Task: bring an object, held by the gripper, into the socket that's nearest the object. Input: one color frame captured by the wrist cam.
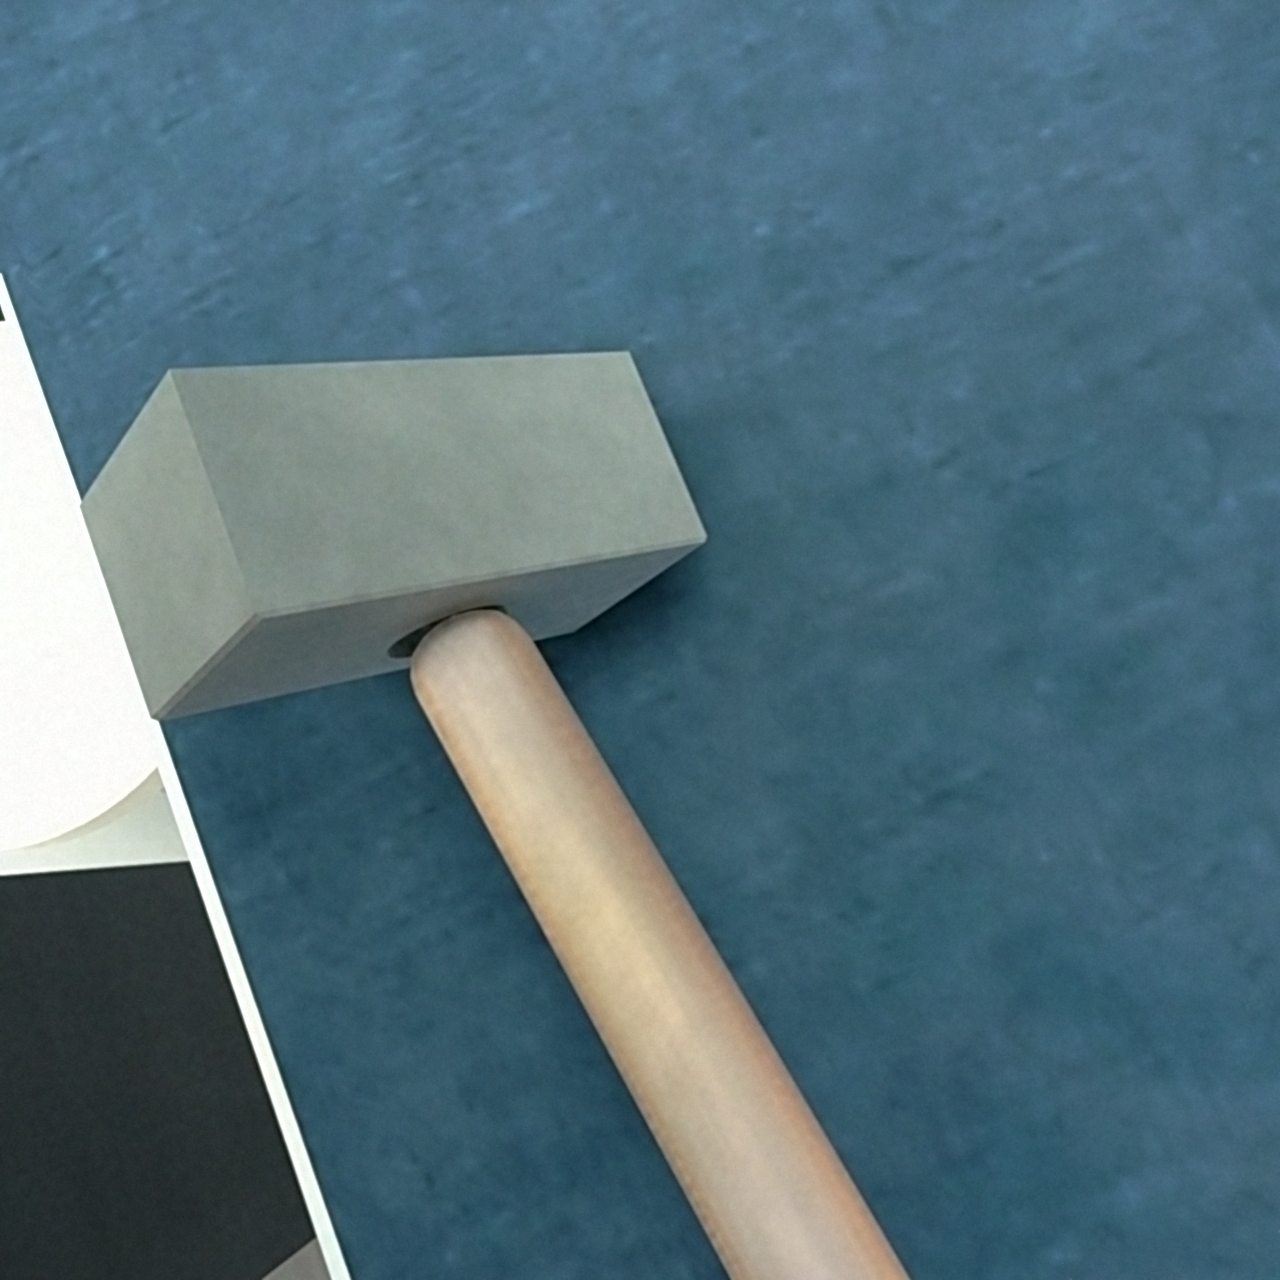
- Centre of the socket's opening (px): (448, 632)
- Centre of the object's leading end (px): (454, 632)
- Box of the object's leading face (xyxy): [406, 600, 500, 664]
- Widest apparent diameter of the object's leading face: 105 px
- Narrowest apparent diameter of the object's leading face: 46 px
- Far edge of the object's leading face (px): (463, 653)
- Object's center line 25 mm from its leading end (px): (551, 810)
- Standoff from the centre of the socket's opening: 1.4 mm
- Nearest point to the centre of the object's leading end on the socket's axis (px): (452, 642)
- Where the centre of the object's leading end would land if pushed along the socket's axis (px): (450, 622)
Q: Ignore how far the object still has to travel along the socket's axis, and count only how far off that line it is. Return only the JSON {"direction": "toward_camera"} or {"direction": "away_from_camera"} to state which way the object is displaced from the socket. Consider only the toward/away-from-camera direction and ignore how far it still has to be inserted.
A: {"direction": "toward_camera"}
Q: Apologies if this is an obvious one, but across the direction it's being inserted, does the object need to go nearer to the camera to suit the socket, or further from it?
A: further
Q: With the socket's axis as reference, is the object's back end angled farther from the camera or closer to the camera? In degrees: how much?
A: 13 degrees closer
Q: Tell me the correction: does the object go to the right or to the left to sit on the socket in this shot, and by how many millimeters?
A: To the left, 0.6 millimeters
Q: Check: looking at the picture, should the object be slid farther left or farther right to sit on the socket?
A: Farther left
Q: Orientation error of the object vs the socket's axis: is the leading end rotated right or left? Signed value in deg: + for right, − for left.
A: -7
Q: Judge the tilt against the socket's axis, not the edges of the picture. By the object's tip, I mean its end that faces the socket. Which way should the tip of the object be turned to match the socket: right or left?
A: Right
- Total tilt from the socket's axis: 15 degrees
